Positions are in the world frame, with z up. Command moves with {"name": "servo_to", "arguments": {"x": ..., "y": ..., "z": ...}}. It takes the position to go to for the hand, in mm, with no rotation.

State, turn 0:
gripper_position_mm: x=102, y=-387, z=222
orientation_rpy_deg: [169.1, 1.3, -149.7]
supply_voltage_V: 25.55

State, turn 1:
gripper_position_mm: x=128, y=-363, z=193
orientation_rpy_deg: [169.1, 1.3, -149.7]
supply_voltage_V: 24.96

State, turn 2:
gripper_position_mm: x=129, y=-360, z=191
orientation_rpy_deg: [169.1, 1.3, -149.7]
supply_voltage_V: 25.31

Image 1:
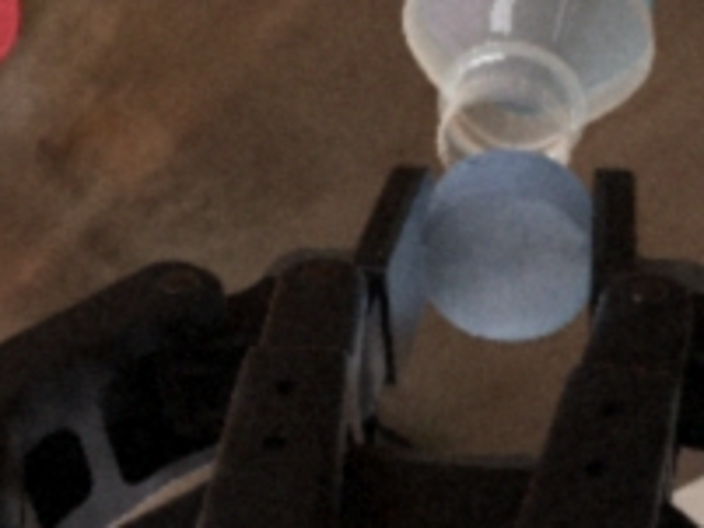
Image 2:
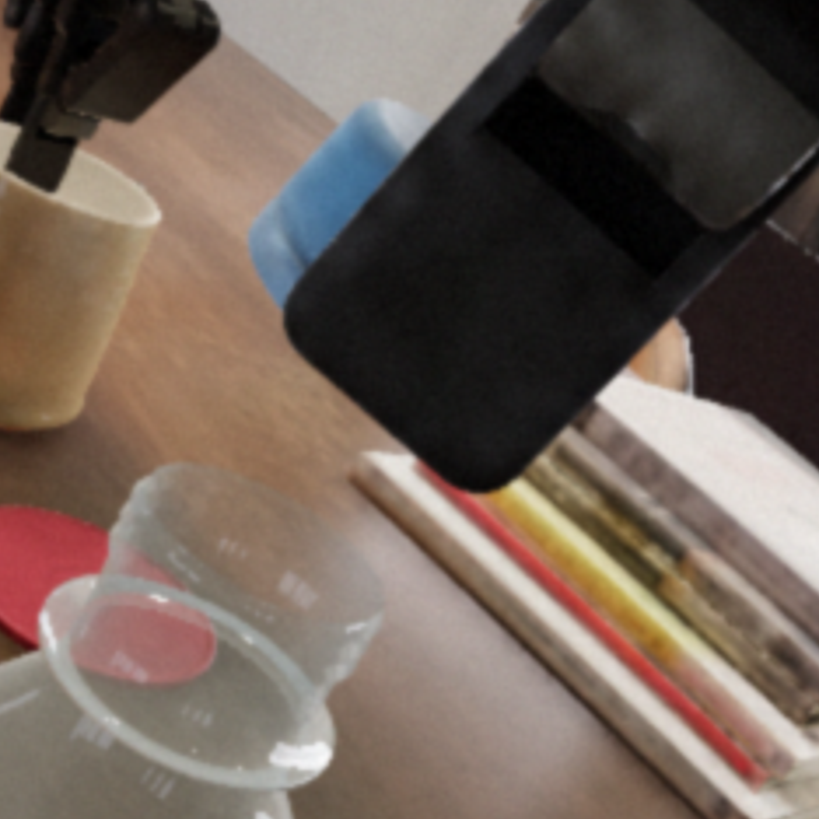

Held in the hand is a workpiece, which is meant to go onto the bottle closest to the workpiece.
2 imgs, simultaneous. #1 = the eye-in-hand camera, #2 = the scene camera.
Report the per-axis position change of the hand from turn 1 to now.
x=1, y=3, z=-2
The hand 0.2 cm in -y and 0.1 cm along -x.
{"name": "servo_to", "arguments": {"x": 128, "y": -362, "z": 191}}
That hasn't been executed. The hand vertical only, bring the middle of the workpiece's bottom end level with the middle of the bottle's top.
{"name": "servo_to", "arguments": {"x": 129, "y": -360, "z": 167}}
